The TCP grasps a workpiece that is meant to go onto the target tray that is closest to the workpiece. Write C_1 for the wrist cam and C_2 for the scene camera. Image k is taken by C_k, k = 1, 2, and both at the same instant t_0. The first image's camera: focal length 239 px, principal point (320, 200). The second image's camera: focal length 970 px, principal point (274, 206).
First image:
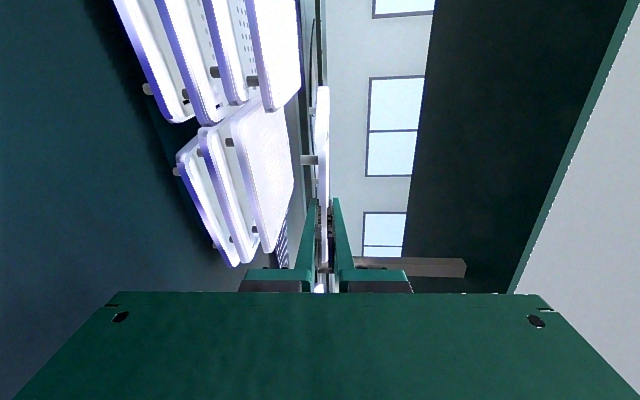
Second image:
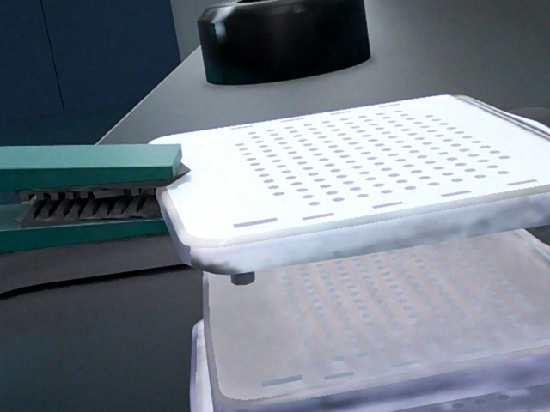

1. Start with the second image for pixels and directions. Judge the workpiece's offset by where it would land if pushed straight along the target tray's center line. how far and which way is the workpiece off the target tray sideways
8.8 mm left
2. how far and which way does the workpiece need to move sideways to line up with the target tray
8.8 mm right
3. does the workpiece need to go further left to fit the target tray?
no
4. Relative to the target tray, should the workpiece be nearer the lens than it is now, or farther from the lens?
Farther
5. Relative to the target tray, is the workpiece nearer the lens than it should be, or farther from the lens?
Nearer
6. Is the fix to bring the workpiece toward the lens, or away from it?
Away from the lens, 4.6 mm.
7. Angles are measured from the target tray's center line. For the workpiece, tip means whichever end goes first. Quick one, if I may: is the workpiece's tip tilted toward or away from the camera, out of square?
Away
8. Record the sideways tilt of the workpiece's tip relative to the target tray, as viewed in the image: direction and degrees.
Left, 2.9°
